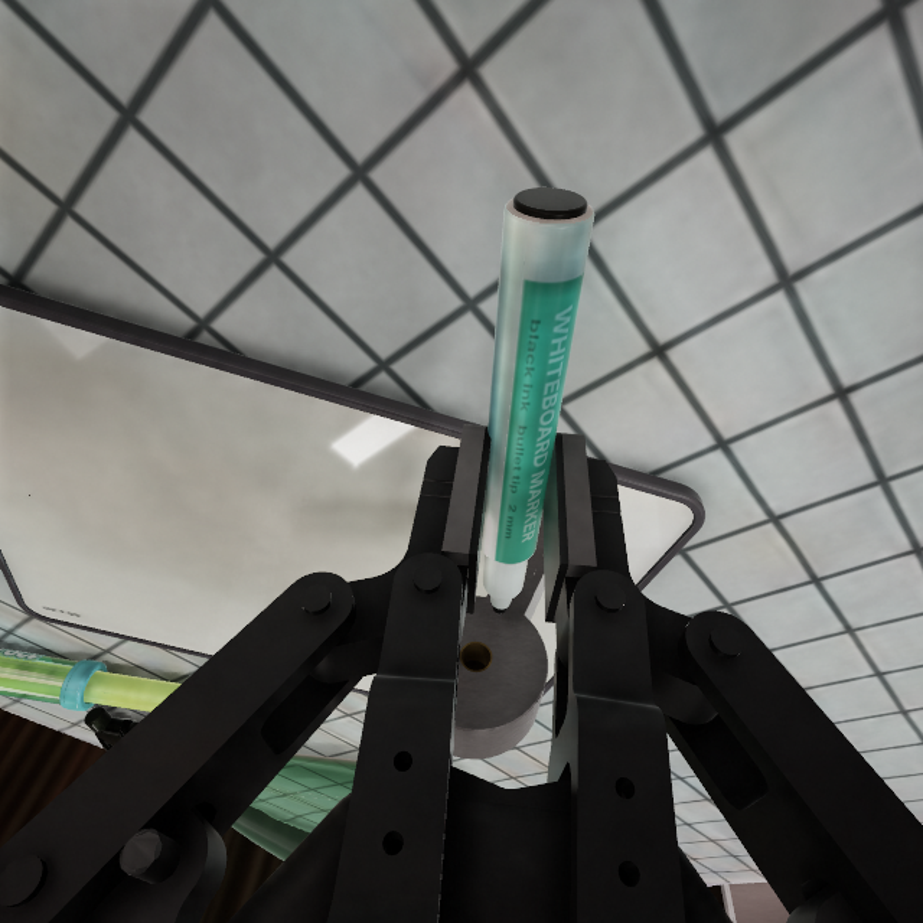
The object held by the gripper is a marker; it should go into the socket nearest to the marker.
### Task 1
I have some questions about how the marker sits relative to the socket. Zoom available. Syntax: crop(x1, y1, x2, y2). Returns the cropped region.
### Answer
crop(420, 550, 600, 730)
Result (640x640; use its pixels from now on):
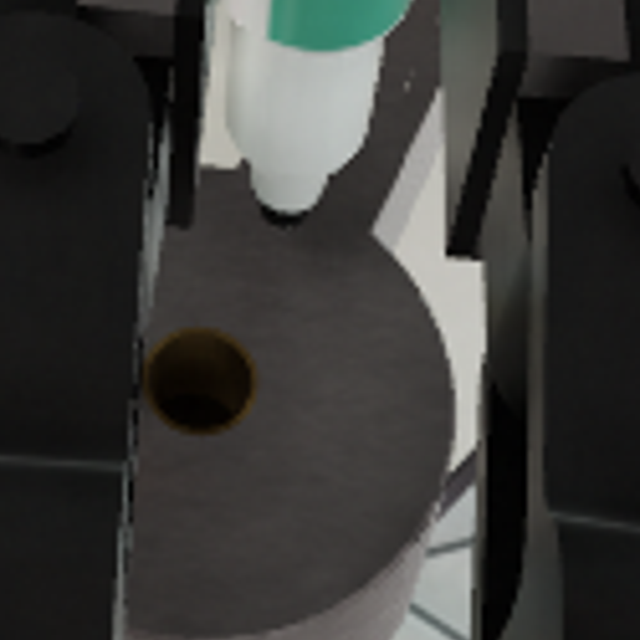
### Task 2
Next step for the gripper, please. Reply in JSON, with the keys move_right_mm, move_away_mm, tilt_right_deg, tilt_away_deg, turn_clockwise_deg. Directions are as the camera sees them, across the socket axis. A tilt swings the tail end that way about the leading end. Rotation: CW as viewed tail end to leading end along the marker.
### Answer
{"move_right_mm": -5.4, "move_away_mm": -14.4, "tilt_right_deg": 0, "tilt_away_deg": 0, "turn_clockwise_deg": 0}
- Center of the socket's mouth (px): (200, 380)
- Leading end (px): (281, 225)
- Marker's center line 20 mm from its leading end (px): (298, 89)
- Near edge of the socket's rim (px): (193, 429)
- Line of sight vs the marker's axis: 33°
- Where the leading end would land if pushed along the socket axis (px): (280, 239)
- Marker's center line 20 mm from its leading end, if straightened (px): (300, 90)
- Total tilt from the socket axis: 0°
